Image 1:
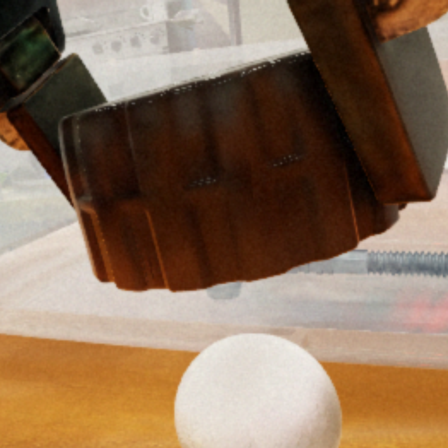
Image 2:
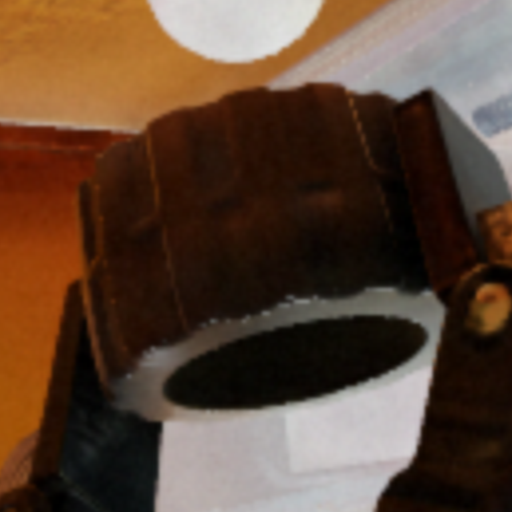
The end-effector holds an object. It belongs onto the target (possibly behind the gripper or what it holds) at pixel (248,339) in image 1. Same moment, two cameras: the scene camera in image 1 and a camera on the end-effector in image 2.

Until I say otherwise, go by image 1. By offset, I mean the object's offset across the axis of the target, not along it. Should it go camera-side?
No.
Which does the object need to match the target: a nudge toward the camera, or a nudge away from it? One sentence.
It needs a nudge away from the camera.
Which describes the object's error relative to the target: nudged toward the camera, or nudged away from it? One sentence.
It's nudged toward the camera.
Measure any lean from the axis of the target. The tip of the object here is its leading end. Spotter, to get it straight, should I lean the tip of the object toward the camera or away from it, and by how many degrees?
Toward the camera, 4°
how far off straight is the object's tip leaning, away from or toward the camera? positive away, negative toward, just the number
+4°
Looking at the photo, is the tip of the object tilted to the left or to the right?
To the right.
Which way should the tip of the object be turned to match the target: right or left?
Left
